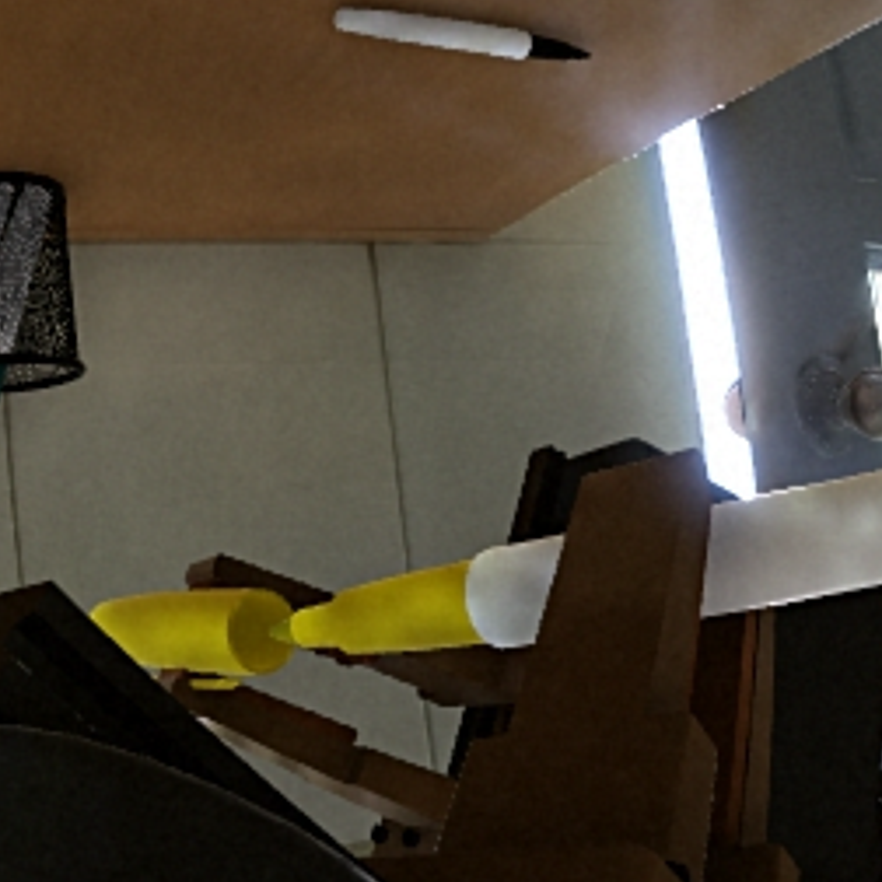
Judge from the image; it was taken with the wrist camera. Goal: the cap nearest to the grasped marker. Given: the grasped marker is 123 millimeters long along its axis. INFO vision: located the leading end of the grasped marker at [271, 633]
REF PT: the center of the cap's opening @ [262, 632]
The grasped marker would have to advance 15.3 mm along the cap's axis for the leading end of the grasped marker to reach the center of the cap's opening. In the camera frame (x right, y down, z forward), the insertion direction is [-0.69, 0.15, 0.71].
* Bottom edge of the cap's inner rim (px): [262, 669]
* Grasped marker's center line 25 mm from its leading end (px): [417, 611]
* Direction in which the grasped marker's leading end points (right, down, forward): [-0.83, 0.23, 0.52]
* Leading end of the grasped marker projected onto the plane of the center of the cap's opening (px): [213, 632]
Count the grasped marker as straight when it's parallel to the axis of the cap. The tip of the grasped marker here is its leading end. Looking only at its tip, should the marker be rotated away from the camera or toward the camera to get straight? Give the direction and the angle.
Away from the camera, 13°
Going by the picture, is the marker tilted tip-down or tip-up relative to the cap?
tip-down
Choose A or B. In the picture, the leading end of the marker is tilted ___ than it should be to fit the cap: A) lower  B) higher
A
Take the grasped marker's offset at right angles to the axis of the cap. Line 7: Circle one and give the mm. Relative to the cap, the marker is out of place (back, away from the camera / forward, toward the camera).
Forward, toward the camera, 9 mm
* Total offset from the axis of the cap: 9 mm
